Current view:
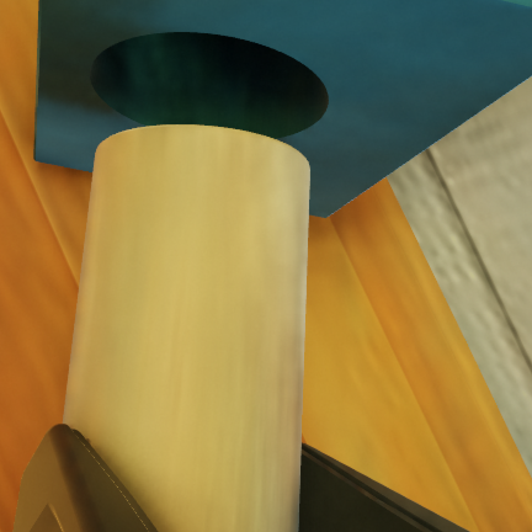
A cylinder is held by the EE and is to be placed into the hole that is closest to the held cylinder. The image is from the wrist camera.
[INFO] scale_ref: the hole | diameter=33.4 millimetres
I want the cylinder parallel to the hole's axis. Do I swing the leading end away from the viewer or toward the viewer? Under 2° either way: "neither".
away
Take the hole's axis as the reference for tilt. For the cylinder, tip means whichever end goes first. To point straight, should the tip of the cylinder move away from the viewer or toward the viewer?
away
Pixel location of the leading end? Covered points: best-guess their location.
[202, 159]
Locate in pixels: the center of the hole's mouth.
[207, 94]
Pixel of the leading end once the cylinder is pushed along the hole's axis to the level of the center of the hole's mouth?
[211, 94]
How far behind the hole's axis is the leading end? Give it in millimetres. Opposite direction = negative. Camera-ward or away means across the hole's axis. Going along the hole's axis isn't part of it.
-0.3
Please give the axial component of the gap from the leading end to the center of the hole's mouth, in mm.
9.9 mm
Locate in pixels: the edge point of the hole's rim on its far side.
[201, 139]
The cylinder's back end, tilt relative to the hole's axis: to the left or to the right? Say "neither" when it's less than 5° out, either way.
neither
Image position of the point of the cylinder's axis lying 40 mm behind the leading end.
[177, 477]
